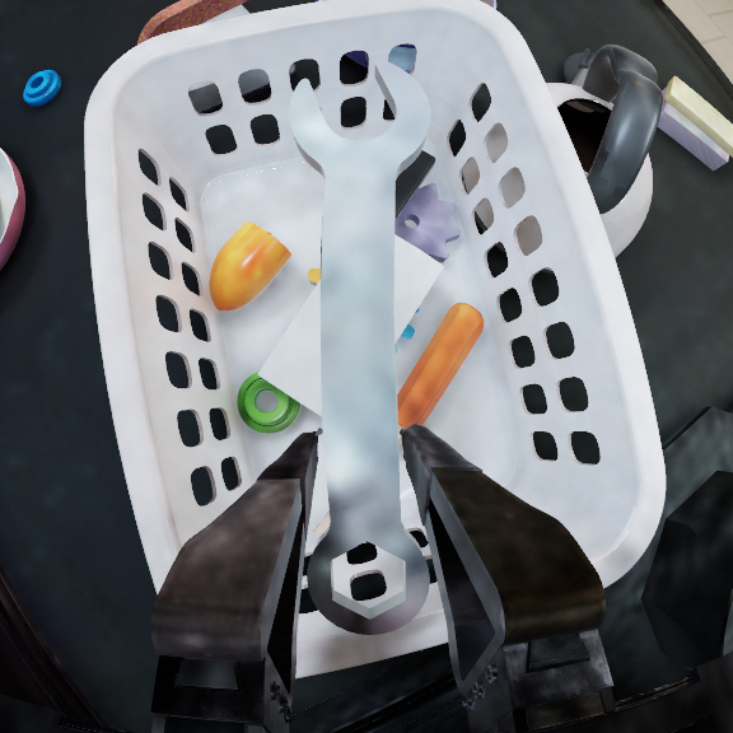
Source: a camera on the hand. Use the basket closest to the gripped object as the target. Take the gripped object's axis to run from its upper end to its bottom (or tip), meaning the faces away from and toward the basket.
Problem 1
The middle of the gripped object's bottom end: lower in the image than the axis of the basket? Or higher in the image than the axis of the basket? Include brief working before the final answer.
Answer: Bottom at [371, 336], basket at [366, 275]
Gap along the axis ≈ 19.0 mm
Pushed straight in, it lands at [367, 345]
Its miss has a component of 69.8 px down in the image
Scale that way ≈ 2.83 px/mm
Offset = 69.8 / 2.83 = 24.7 mm
=> Lower
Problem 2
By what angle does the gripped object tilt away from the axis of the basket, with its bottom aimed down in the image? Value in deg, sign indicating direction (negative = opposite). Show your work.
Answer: Bottom at [371, 336]
10 mm back along its center line: [372, 333]
If it were straight, that would be at [374, 331]
The difference has a component of 2.3 px down in the image
At about 3.49 px/mm, that's 2.3 / 3.49 = 0.7 mm
Its upper end leans asin(0.7 / 10) = 4° that way, so its bottom points up in the image
=> -4
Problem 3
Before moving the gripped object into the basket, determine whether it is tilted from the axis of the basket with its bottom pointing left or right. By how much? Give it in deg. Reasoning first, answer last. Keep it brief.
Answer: Bottom at [371, 336]
10 mm back along its center line: [372, 333]
If it were straight, that would be at [374, 331]
The difference has a component of 2.2 px left
At about 3.53 px/mm, that's 2.2 / 3.53 = 0.6 mm
Its upper end leans asin(0.6 / 10) = 3° that way, so its bottom points right
=> Right, 3 deg
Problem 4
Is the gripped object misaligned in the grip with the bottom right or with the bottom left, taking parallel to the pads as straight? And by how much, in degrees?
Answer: Right, 2 deg
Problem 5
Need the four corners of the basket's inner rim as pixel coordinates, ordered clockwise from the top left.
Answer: [113, 74], [479, 8], [643, 536], [214, 655]
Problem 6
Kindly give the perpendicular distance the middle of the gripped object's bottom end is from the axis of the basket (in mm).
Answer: 24.7 mm
